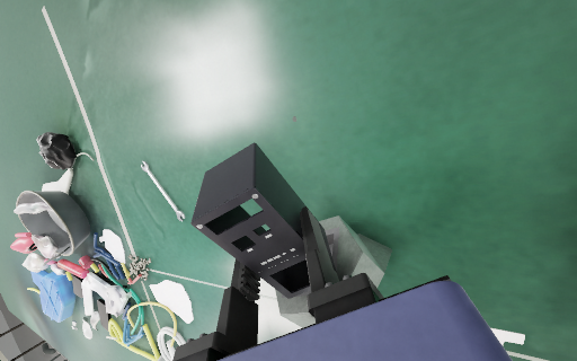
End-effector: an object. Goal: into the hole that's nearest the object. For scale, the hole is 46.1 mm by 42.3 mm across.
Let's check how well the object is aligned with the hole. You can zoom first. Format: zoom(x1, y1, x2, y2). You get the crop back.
zoom(170, 131, 400, 361)
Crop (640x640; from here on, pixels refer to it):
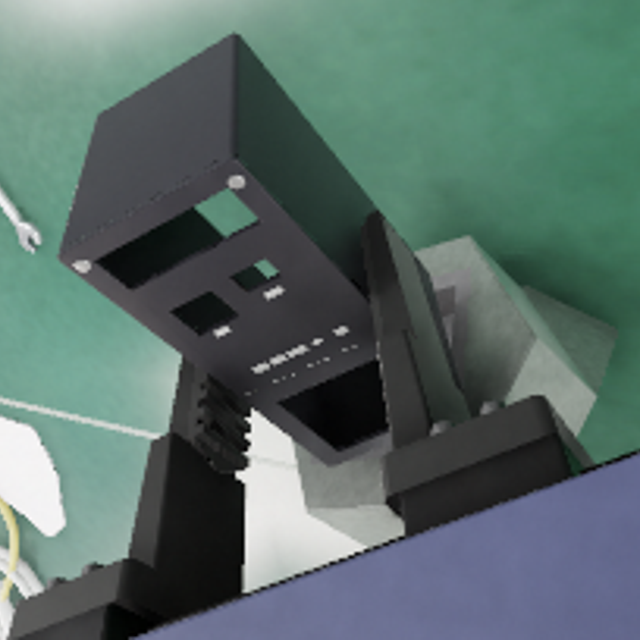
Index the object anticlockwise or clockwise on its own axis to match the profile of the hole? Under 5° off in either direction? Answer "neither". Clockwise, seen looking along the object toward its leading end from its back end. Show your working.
Across its leading end, its midline runs from [322, 393] to [448, 337]
Matched to the hole, that would run from [323, 371] to [451, 359]
So it's rolled about 19° anticlockwise
Answer: Clockwise
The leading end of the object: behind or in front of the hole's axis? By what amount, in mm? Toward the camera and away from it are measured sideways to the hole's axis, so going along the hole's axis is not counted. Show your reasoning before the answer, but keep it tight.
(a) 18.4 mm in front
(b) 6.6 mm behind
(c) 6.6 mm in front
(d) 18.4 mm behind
Leading end at [383, 366], hole at [392, 363]
Gap along the axis ≈ 19.4 mm
Pushed straight in, it lands at [424, 397]
Its miss has a component of 45.7 px toward the viewer
Scale that way ≈ 2.49 px/mm
Offset = 45.7 / 2.49 = 18.4 mm
Answer: a
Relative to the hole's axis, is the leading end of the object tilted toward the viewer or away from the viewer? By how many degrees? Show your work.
If it were straight, the object would be seen about 47° from end-on
It's seen about 40° from end-on
Its back end leans 47 - 40 = 7° toward the viewer, so its leading end points away from the viewer
Answer: Away, 7°
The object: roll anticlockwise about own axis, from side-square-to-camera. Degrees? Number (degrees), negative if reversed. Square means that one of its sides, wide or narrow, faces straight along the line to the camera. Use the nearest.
-29
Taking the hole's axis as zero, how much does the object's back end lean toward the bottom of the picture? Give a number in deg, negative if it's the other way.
-5
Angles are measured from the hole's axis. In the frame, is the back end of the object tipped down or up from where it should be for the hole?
up
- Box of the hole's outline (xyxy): [325, 285, 456, 445]
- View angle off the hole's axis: 47°
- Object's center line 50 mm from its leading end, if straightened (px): [259, 268]
